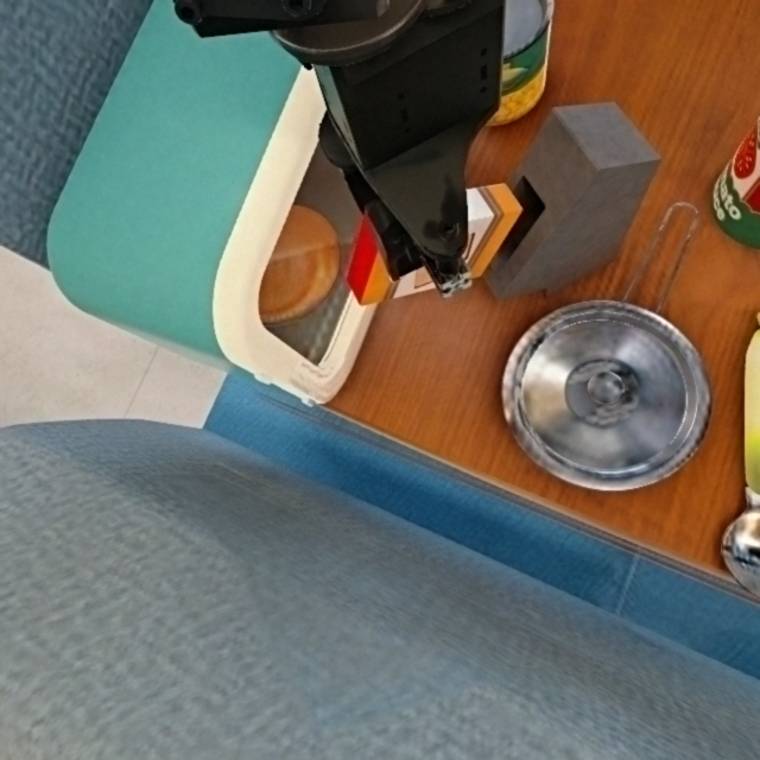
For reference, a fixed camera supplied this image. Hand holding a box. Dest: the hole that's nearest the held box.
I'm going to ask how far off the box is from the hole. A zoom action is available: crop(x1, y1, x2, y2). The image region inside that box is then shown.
crop(300, 80, 620, 400)
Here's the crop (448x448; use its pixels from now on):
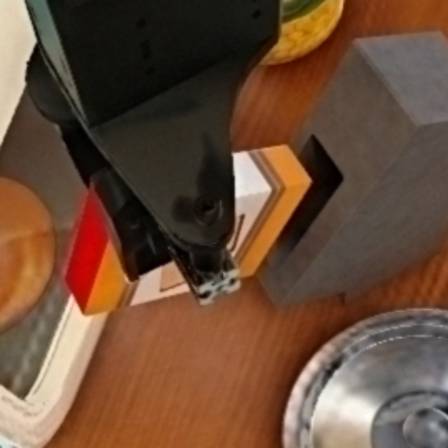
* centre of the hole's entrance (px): (292, 208)
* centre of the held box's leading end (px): (270, 213)
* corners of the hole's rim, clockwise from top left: (312, 132), (344, 178), (275, 274), (250, 233)
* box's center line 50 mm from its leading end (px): (149, 239)
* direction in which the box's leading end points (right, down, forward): [0.88, -0.28, 0.38]
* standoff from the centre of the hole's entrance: 12.3 mm
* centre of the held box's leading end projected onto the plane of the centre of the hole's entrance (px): (297, 207)
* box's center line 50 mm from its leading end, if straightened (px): (149, 239)
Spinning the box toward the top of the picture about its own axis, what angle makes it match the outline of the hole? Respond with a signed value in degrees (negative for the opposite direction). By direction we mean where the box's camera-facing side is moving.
-1
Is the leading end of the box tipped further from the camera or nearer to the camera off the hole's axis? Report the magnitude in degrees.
nearer, 1 degree
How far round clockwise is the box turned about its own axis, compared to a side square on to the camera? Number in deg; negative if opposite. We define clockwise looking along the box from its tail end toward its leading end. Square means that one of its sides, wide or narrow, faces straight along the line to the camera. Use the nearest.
-36
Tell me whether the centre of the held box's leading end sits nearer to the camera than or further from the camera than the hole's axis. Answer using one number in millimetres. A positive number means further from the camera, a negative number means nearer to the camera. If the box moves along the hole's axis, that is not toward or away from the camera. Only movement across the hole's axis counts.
-2.5
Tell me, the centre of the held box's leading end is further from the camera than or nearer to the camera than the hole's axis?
nearer
